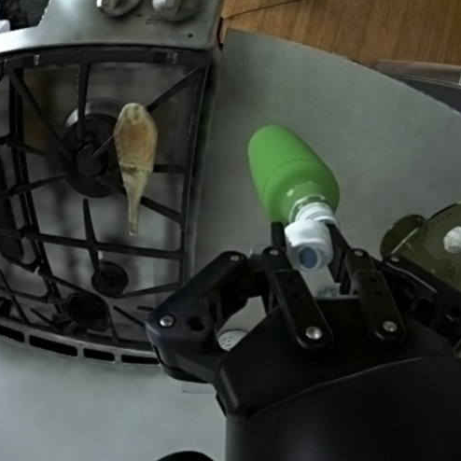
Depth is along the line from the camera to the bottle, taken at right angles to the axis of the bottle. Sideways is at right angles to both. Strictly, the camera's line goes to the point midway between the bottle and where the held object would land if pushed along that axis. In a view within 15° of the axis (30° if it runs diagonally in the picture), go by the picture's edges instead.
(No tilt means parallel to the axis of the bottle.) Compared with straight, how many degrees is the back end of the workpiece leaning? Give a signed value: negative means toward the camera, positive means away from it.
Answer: +7°
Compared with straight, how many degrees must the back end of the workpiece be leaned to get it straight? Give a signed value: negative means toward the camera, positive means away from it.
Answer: -7°
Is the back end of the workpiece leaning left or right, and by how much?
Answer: Left, 13°
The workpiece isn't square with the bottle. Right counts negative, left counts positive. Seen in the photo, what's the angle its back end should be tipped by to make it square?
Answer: -13°
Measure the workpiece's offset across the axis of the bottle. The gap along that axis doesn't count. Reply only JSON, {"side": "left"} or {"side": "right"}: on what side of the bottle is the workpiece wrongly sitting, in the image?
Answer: {"side": "left"}
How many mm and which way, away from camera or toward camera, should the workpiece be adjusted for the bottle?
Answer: 11 mm away from the camera.
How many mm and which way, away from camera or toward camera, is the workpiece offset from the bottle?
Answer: 11 mm toward the camera.
